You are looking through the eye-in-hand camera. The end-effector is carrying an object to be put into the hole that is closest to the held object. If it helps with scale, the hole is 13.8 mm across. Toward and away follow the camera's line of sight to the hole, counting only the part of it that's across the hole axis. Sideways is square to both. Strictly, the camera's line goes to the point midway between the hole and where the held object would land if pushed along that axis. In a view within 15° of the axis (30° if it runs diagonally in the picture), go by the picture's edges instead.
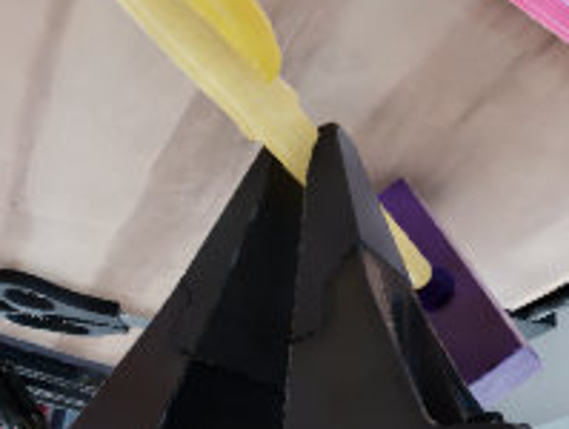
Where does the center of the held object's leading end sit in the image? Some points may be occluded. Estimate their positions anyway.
(417, 275)
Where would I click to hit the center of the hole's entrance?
(432, 289)
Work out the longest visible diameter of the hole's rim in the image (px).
49 px
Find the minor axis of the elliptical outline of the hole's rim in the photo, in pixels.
40 px
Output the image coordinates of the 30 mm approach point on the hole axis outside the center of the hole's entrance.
(385, 247)
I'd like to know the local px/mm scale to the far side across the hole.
2.9
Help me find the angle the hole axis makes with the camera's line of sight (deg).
32°
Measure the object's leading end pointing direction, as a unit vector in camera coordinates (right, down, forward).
[0.50, 0.58, 0.64]
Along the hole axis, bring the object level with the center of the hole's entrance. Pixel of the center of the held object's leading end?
(426, 283)
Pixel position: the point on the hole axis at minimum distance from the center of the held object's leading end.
(423, 281)
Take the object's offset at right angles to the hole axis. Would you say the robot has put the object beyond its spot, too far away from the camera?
Yes
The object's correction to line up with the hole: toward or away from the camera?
Toward
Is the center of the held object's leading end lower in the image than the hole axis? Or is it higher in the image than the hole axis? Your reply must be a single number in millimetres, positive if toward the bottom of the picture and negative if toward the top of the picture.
-0.2
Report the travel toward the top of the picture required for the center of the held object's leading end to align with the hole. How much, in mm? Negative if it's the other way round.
-0.2
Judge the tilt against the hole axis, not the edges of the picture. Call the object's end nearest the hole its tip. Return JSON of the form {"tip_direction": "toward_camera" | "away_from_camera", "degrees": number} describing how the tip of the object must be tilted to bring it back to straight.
{"tip_direction": "toward_camera", "degrees": 5}
